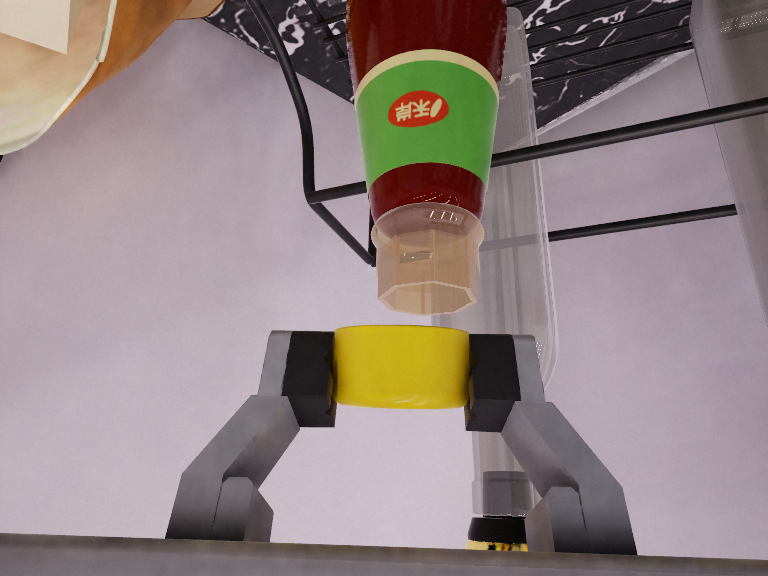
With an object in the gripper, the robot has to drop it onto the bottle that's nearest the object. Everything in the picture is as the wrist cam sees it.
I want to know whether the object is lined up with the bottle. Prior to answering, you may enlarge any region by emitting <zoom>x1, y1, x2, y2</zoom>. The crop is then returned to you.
<zoom>280, 220, 560, 500</zoom>
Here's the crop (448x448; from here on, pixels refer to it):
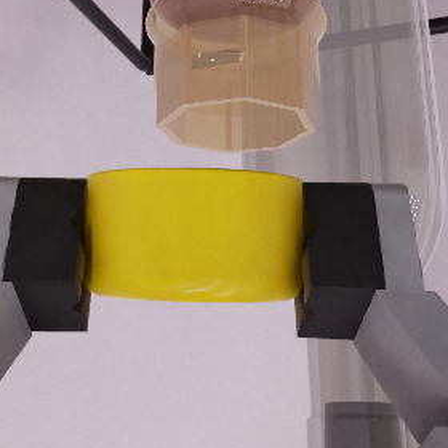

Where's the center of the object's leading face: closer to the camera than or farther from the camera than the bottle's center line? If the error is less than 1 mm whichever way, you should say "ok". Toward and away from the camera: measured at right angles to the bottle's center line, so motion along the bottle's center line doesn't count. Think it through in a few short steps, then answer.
Leading end at (194, 178), bottle at (236, 127)
Gap along the axis ≈ 11.7 mm
Pushed straight on, it lands at (195, 103)
Its miss has a component of 23.9 px closer to the camera
Scale that way ≈ 2.37 px/mm
Offset = 23.9 / 2.37 = 10.1 mm
=> closer

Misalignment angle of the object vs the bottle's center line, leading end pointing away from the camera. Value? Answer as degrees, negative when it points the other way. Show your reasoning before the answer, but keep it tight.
If it were straight, the object would be seen about 73° from end-on
It's seen about 85° from end-on
Its back end leans 85 - 73 = 12° farther from the camera, so its leading end points closer to the camera
=> -12

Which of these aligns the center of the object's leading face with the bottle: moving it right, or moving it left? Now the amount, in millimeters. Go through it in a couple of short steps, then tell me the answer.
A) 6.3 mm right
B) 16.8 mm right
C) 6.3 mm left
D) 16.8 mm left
Leading end at (194, 178), bottle at (236, 127)
Gap along the axis ≈ 11.7 mm
Pushed straight on, it lands at (195, 103)
Its miss has a component of 40.8 px left
Scale that way ≈ 6.44 px/mm
Offset = 40.8 / 6.44 = 6.3 mm
=> A
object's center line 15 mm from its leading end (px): (192, 284)
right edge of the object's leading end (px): (302, 180)
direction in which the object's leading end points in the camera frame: [0.02, -0.98, 0.18]
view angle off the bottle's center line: 69 degrees
